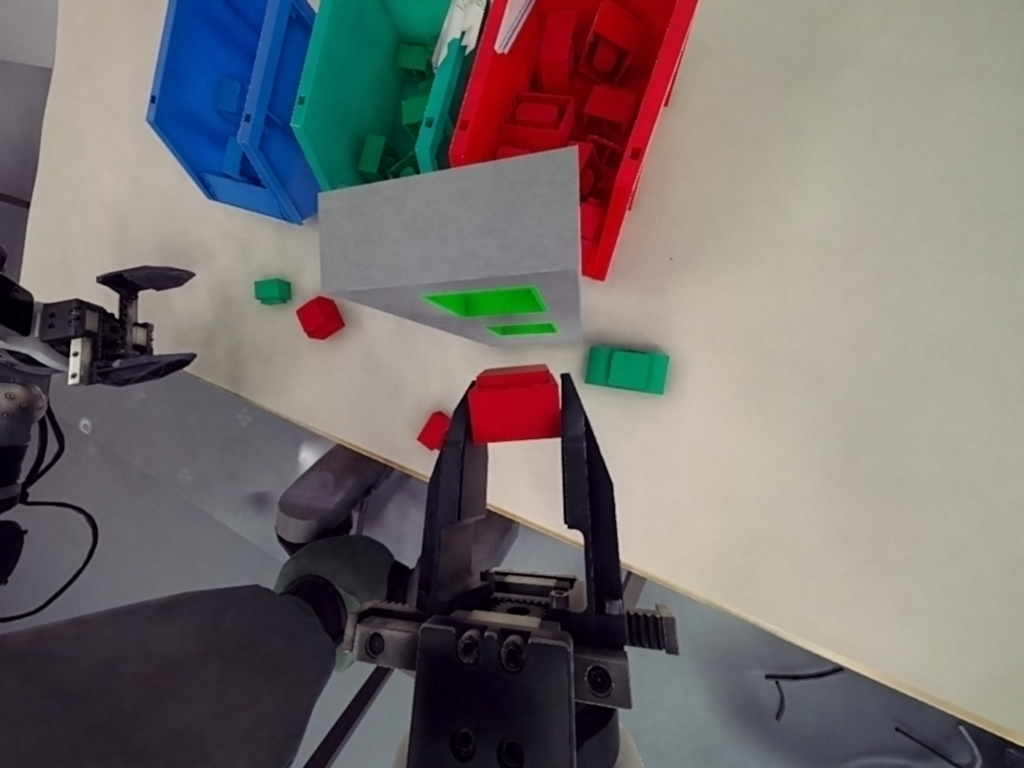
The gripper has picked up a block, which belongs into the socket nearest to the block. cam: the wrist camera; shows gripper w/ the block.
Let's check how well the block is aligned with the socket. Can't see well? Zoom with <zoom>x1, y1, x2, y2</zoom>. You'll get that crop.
<zoom>350, 180, 640, 470</zoom>
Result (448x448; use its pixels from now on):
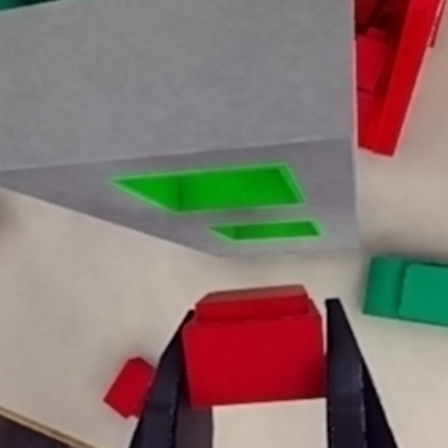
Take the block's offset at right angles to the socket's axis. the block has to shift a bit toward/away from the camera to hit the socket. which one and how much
away, 2.8 mm
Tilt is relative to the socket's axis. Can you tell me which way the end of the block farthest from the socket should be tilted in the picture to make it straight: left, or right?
Left
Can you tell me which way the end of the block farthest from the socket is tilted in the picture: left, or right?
Right
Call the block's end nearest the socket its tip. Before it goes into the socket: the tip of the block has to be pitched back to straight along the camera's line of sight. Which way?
Away from the lens
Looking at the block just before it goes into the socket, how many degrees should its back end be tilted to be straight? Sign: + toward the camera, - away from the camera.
+8°
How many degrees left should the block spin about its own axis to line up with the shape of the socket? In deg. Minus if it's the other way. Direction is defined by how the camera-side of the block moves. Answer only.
9
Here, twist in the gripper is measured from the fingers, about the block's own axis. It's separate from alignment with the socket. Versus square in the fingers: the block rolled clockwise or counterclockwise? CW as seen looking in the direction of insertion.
Clockwise
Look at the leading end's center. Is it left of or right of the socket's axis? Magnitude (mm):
Right, 8.1 mm
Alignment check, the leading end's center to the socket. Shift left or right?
Left
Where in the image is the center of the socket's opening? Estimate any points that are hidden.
(218, 193)
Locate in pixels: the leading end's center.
(253, 292)
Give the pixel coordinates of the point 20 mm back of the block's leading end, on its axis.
(260, 370)
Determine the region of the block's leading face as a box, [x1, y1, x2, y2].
[191, 282, 309, 304]
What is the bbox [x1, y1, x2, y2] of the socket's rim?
[117, 167, 299, 211]
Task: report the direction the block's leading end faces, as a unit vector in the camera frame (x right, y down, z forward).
[-0.10, -0.98, -0.16]
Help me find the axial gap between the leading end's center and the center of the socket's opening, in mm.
25.3 mm
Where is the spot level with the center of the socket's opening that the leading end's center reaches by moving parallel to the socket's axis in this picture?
(251, 190)
